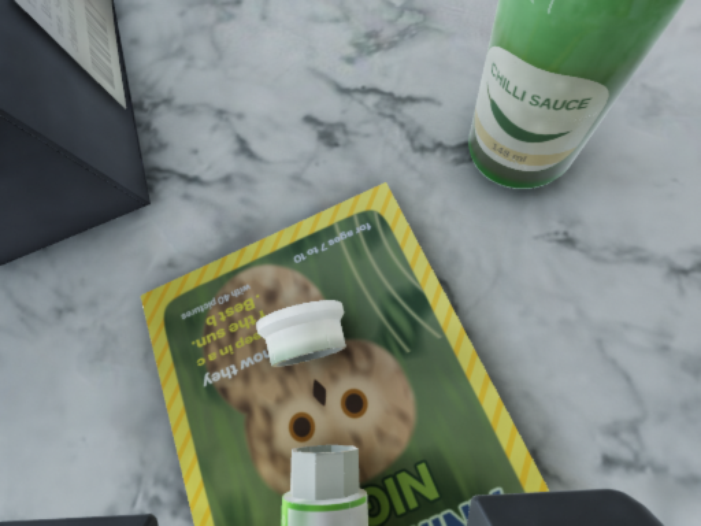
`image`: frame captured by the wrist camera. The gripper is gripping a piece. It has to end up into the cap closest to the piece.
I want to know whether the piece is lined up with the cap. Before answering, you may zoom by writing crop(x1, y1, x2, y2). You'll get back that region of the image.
crop(190, 276, 440, 526)
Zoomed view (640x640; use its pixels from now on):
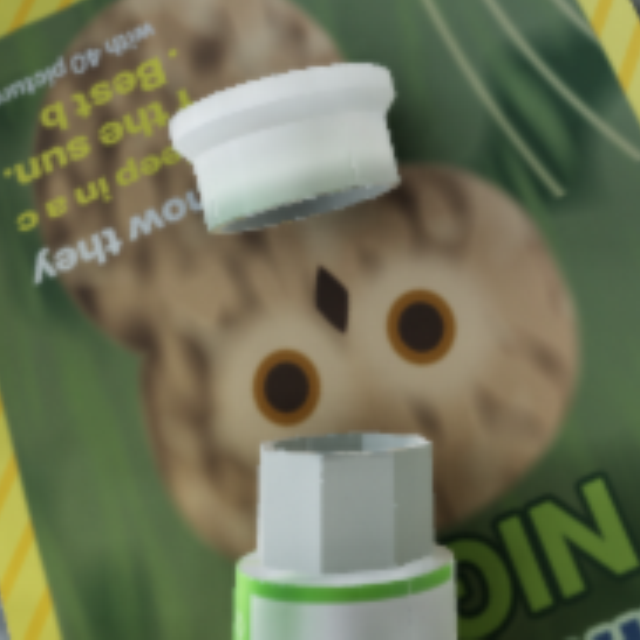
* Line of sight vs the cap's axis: 84°
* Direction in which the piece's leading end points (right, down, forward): [-0.03, -0.94, 0.33]

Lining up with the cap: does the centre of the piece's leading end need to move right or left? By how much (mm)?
2 mm right
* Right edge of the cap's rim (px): (389, 187)
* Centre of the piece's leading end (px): (344, 442)
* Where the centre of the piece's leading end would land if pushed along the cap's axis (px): (293, 210)

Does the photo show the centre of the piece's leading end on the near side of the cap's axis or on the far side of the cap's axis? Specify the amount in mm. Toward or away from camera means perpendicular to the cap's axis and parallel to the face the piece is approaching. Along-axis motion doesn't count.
Unclear from this view: probably between 16 mm to the near side and 6 mm to the far side. A closer look or another angle would help.
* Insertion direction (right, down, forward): [-0.25, -0.92, 0.30]
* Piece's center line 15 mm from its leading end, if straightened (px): (371, 562)

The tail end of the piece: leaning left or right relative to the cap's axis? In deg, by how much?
13° left
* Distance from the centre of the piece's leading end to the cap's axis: 2 mm
